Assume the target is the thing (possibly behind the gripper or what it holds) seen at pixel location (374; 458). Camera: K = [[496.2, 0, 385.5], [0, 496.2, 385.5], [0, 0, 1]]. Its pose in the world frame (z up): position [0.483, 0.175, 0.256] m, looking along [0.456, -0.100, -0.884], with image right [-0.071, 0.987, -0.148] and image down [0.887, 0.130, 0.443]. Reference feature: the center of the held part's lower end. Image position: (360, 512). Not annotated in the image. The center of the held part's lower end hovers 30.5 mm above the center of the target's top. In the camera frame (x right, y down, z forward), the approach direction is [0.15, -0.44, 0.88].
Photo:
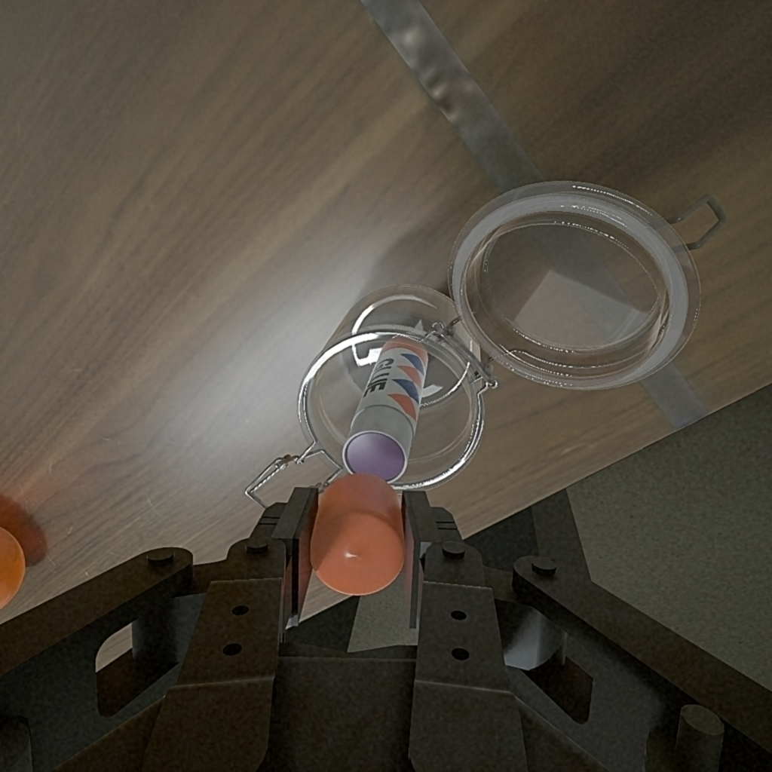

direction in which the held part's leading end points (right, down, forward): [-0.02, -0.23, 0.97]
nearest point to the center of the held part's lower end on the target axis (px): (358, 512)
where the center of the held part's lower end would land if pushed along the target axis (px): (375, 458)

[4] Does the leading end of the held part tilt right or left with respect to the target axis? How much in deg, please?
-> left, 6.0 degrees

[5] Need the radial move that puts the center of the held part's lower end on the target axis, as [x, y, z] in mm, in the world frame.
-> [0.2, -0.4, 0.0]

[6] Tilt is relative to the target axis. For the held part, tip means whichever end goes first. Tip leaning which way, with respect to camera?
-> Away from the camera.

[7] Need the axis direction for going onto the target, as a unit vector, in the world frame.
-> [0.00, 0.00, -1.00]
